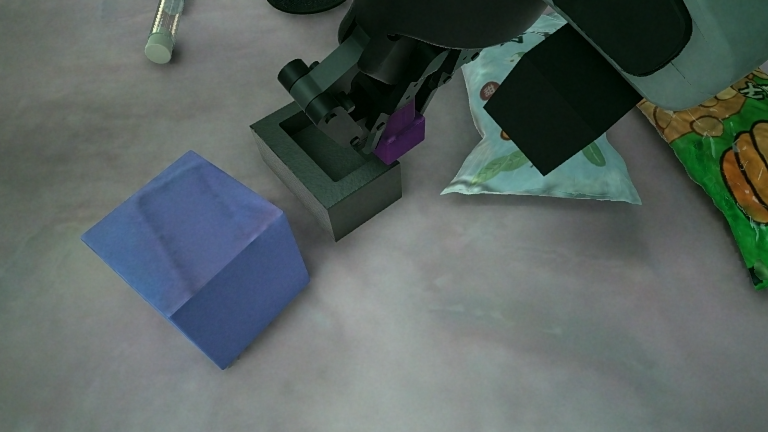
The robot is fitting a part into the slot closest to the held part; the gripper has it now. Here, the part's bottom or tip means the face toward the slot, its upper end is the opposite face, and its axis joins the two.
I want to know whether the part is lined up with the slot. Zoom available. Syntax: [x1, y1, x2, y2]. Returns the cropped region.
[220, 0, 520, 300]
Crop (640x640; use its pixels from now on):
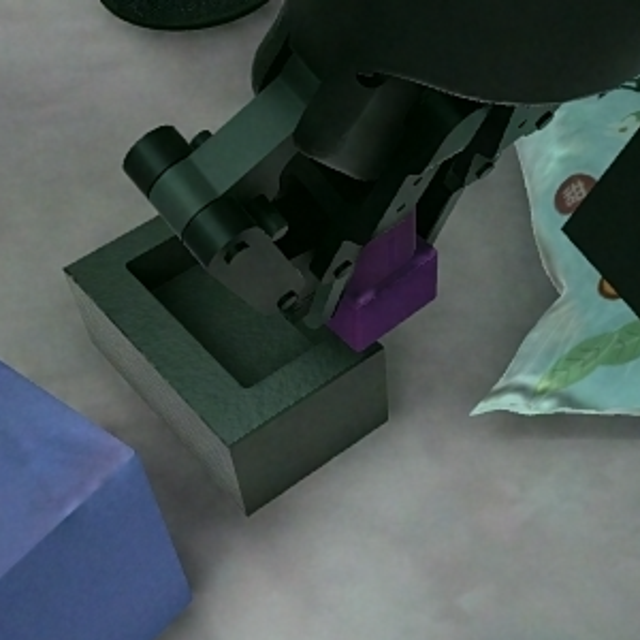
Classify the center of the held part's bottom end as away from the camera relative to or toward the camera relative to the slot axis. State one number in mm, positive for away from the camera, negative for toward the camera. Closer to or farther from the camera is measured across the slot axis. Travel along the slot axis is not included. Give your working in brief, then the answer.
Bottom at x=326, y=261, slot at x=225, y=297
Gap along the axis ≈ 6.3 mm
Pushed straight in, it lands at x=328, y=276
Its miss has a component of 4.8 px away from the camera
Scale that way ≈ 2.49 px/mm
Offset = 4.8 / 2.49 = 1.9 mm
So: 1.9
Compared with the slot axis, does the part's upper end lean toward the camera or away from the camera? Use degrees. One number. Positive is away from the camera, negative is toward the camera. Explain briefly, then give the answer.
Bottom at x=326, y=261
10 mm back along its center line: x=324, y=236
If it were straight, that would be at x=323, y=235
The difference has a component of 1.5 px toward the camera
At about 2.51 px/mm, that's 1.5 / 2.51 = 0.6 mm
Its upper end leans asin(0.6 / 10) = 3° that way, so its bottom points away from the camera
So: -3
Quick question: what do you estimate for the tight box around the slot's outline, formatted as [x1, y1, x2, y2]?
[122, 216, 335, 390]
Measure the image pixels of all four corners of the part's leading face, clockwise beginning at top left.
x=219, y=227, x=298, y=178, x=439, y=296, x=358, y=354
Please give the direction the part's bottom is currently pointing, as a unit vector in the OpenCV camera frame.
[0.05, 0.52, 0.85]
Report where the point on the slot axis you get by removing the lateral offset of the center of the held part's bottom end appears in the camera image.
x=222, y=282
